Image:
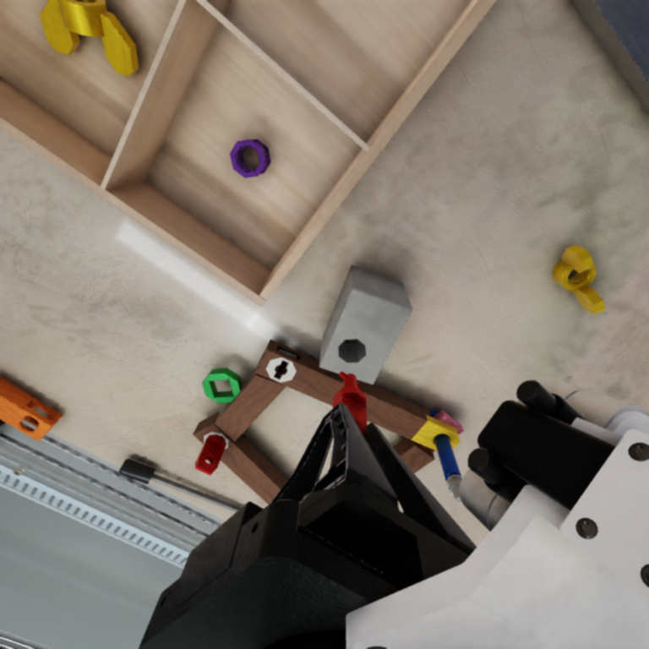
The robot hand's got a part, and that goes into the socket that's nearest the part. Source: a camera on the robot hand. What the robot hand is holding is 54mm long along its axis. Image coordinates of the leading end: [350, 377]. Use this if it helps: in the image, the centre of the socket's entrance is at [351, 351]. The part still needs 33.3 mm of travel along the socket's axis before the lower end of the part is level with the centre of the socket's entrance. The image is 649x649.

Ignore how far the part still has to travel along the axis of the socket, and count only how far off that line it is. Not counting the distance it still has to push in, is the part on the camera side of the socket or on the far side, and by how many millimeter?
On the camera side, 2 mm.

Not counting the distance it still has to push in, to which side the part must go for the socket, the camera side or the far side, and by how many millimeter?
To the far side, 2 mm.

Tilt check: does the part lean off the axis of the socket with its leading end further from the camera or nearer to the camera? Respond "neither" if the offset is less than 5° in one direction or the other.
neither
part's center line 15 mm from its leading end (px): [349, 392]
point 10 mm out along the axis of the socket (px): [352, 359]
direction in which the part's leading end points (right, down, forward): [0.07, -0.46, 0.88]
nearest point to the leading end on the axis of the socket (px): [352, 379]
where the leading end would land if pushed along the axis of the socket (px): [349, 349]
